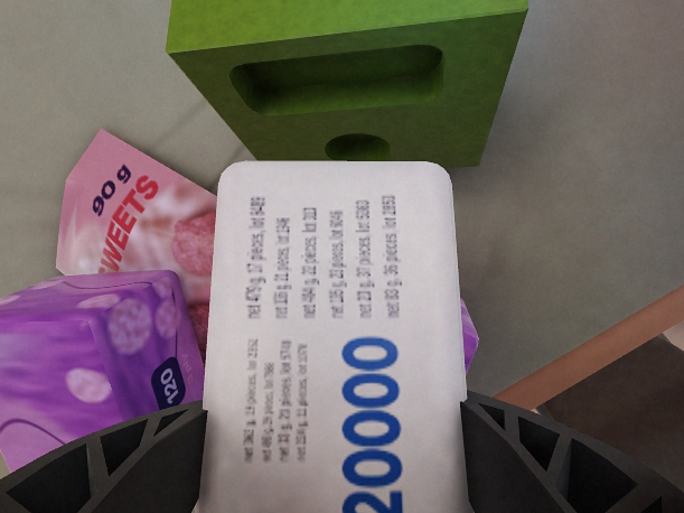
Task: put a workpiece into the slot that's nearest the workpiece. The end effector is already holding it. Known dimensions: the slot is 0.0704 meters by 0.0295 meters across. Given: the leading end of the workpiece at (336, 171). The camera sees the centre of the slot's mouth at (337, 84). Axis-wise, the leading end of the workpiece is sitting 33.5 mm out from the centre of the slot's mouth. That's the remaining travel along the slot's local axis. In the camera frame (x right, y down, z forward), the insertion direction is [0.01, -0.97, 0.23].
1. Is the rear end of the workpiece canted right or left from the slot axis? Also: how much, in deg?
Right, 1 deg

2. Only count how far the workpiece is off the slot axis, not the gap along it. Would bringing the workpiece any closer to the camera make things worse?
Yes

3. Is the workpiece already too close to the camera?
Yes

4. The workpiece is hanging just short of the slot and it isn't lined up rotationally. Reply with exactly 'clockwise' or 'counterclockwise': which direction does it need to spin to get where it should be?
counterclockwise

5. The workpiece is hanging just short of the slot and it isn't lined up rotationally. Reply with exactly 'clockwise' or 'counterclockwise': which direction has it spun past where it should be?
clockwise
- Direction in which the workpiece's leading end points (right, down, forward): [-0.01, -0.97, 0.23]
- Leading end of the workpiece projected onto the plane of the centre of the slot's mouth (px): (337, 77)
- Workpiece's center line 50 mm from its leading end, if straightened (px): (333, 336)
